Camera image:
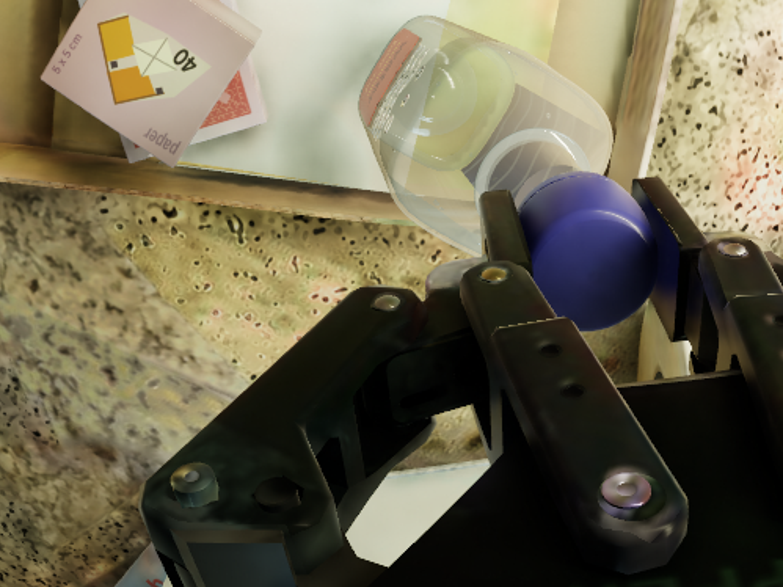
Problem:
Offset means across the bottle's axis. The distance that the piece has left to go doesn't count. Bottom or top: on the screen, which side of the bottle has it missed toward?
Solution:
top
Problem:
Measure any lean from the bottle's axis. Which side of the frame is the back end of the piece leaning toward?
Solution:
Left
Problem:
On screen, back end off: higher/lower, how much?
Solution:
Lower, 5°
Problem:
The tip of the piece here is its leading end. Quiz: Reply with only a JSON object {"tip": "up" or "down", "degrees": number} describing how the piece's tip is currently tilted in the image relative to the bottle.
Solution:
{"tip": "up", "degrees": 5}
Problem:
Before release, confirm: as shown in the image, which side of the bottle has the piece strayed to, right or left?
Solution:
Left
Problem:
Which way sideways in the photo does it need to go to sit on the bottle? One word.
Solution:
right
